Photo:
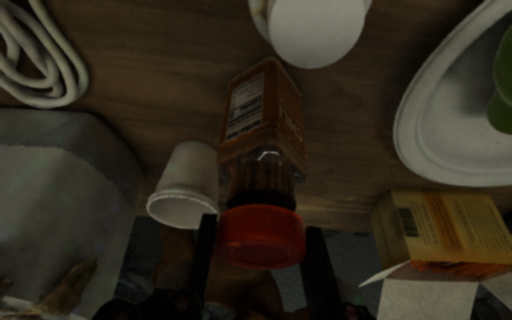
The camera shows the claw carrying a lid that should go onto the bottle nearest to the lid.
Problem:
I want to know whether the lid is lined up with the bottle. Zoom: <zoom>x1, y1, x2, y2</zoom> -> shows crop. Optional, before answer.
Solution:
<zoom>220, 160, 340, 280</zoom>
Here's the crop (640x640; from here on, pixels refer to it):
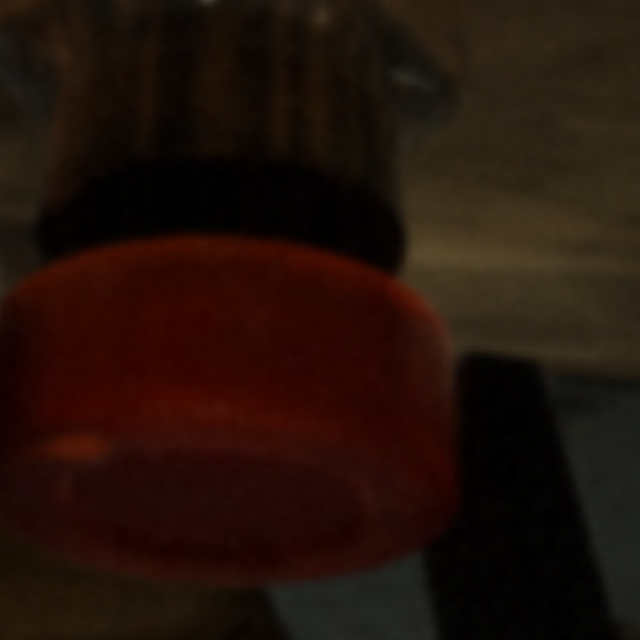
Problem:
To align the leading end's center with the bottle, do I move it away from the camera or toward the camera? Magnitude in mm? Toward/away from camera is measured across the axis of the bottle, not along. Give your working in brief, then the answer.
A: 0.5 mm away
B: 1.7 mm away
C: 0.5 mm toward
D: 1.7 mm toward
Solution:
Leading end at (219, 351), bottle at (220, 248)
Gap along the axis ≈ 10.3 mm
Pushed straight on, it lands at (222, 256)
Its miss has a component of 8.5 px away from the camera
Scale that way ≈ 4.89 px/mm
Offset = 8.5 / 4.89 = 1.7 mm
Answer: D
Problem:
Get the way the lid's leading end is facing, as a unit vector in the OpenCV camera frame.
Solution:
[0.04, -0.77, 0.63]
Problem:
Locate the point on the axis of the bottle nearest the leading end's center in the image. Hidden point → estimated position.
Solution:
(217, 343)
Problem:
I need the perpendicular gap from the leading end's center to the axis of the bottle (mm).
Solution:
1.8
